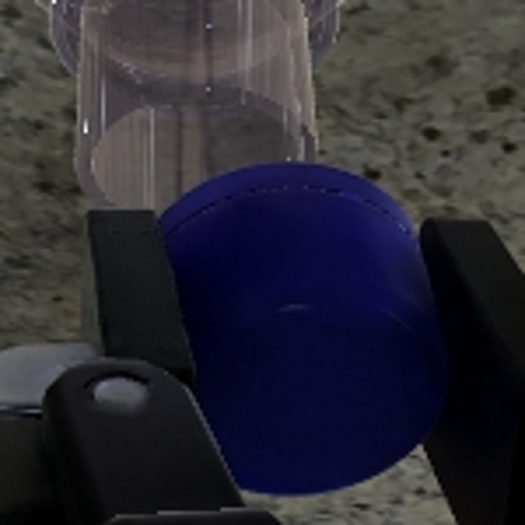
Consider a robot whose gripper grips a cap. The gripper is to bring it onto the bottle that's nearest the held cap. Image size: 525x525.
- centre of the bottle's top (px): (195, 166)
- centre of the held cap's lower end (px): (276, 272)
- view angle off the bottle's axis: 50 deg
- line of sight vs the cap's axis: 42 deg
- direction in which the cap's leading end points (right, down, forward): [0.02, -0.59, 0.81]
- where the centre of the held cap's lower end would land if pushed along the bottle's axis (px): (273, 224)
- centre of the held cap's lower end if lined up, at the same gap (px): (196, 215)
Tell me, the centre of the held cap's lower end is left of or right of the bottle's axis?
right
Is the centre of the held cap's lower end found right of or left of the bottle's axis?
right
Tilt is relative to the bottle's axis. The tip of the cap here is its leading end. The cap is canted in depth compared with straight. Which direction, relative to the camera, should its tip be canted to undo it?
Toward the camera
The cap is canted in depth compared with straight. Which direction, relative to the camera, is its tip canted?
Away from the camera
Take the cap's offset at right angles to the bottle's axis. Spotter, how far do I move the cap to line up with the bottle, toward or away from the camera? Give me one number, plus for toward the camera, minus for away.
+10 mm
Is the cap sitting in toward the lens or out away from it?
out
